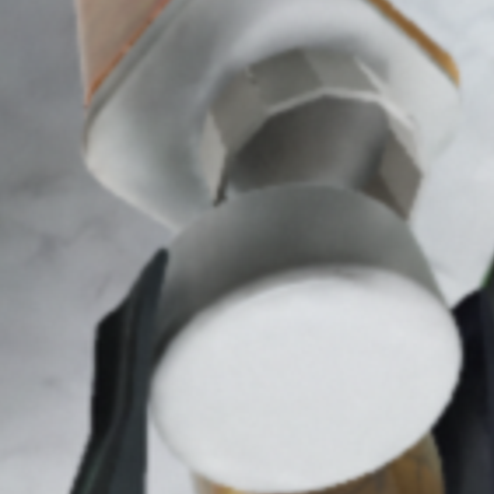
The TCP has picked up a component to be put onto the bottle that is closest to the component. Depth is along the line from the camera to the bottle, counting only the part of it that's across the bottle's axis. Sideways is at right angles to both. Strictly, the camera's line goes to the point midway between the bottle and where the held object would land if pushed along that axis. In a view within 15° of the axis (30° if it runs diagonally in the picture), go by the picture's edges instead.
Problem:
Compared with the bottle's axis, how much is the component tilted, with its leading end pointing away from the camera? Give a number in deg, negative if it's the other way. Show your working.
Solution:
Leading end at (284, 300)
20 mm back along its center line: (311, 398)
If it were straight, that would be at (319, 390)
The difference has a component of 4.5 px further from the camera
At about 5.46 px/mm, that's 4.5 / 5.46 = 0.8 mm
Its rear end leans asin(0.8 / 20) = 2° that way, so its leading end points nearer to the camera
So: -2
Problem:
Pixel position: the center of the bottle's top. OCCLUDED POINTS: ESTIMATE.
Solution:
(325, 189)
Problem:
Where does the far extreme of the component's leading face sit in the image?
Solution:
(329, 389)
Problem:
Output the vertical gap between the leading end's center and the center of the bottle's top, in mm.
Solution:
23.1 mm
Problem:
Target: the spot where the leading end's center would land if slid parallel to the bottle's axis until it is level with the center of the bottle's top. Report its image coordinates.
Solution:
(251, 217)
